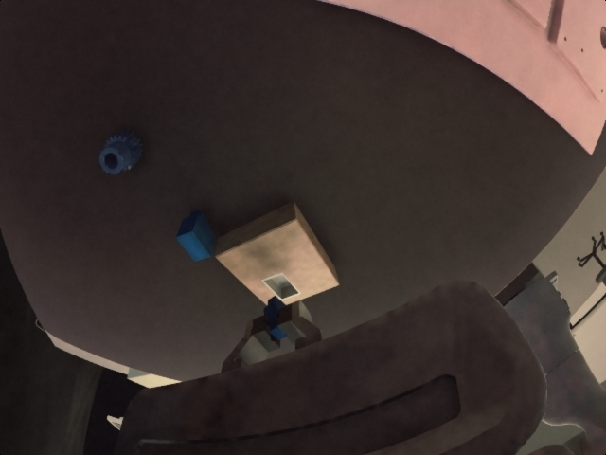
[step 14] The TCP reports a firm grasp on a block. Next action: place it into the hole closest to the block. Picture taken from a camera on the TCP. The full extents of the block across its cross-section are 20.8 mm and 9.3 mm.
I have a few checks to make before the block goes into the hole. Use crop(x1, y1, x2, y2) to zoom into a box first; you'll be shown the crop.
crop(210, 240, 340, 370)
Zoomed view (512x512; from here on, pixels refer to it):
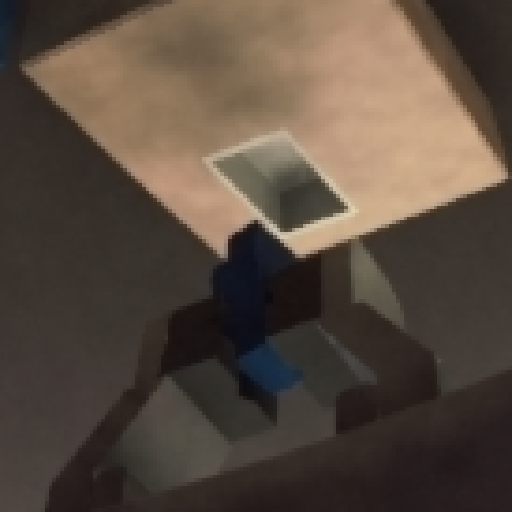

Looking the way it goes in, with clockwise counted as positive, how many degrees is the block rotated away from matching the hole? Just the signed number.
-12

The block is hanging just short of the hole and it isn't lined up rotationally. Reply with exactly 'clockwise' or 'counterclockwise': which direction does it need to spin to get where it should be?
clockwise

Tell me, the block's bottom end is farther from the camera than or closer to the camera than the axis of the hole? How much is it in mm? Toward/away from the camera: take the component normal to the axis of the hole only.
Closer, 2.2 mm

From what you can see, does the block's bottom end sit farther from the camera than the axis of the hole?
No

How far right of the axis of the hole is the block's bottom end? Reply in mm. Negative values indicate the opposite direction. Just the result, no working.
-1.8

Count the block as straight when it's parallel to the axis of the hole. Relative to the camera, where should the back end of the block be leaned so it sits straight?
Away from the camera

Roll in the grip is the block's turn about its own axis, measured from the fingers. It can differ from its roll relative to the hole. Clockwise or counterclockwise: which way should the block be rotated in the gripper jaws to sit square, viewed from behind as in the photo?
Clockwise

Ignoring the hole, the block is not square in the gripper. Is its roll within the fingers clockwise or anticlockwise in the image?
Anticlockwise

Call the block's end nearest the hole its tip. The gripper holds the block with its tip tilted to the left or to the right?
The tip is tilted to the right.

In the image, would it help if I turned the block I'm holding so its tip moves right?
No
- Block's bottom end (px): (277, 259)
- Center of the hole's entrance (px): (283, 187)
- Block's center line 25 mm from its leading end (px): (274, 362)
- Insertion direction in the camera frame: [-0.11, -0.63, 0.77]
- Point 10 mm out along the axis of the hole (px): (286, 231)
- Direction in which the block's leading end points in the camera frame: [-0.05, -0.38, 0.93]
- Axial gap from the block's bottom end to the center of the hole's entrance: 17.4 mm
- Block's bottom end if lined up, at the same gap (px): (288, 266)
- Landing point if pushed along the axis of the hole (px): (272, 180)
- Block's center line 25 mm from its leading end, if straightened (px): (286, 389)
